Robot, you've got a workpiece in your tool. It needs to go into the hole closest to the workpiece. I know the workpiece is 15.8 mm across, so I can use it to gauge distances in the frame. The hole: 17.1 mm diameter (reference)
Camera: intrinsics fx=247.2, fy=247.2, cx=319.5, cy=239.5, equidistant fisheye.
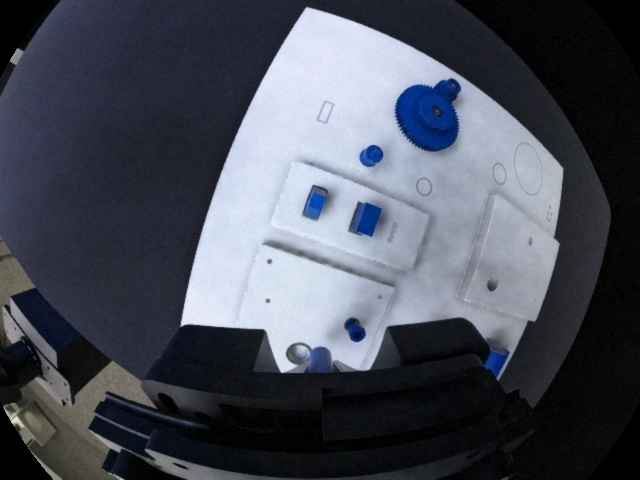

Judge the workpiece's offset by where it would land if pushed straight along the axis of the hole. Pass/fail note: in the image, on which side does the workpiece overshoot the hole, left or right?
Right

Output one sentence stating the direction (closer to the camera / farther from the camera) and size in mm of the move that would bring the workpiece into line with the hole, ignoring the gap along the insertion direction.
Move it 7.7 mm farther from the camera.

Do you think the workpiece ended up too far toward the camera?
Yes

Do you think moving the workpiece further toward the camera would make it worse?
Yes

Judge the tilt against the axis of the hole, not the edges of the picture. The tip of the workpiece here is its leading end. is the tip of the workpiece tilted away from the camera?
yes

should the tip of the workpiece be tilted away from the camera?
no

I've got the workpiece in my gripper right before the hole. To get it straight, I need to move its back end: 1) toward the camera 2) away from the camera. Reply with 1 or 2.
2

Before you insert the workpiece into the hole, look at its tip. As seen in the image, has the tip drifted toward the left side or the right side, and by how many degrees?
The right side, 4 degrees
